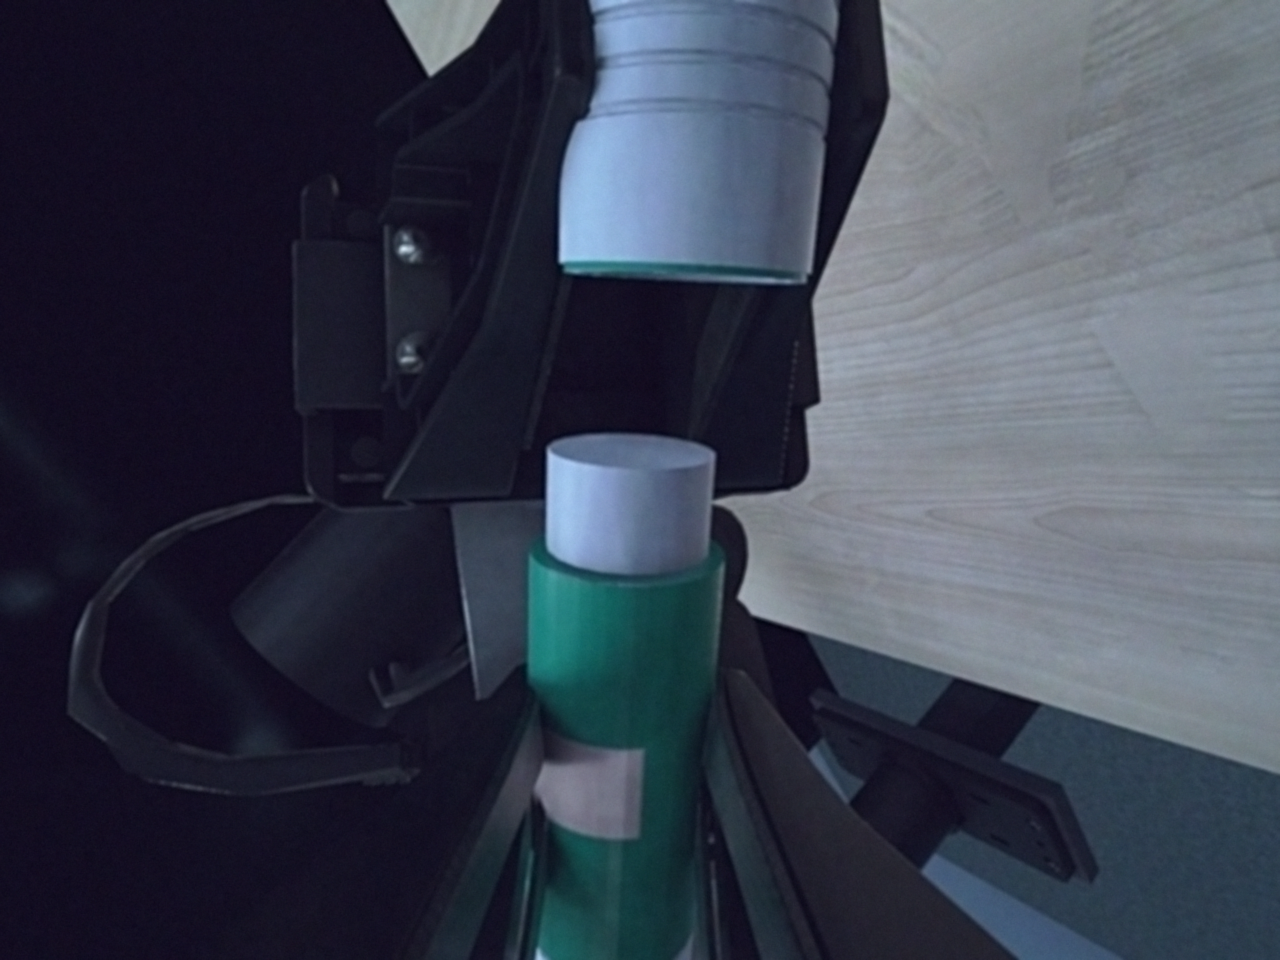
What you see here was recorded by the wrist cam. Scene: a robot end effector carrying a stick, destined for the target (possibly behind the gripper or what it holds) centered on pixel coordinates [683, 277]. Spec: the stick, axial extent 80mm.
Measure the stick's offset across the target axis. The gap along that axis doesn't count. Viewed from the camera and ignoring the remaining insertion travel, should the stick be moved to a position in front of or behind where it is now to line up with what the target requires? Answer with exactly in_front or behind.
in_front

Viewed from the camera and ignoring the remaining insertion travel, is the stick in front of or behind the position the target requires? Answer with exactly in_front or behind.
behind

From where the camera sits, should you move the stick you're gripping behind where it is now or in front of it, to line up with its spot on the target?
In front

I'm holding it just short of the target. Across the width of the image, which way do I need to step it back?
To the right.
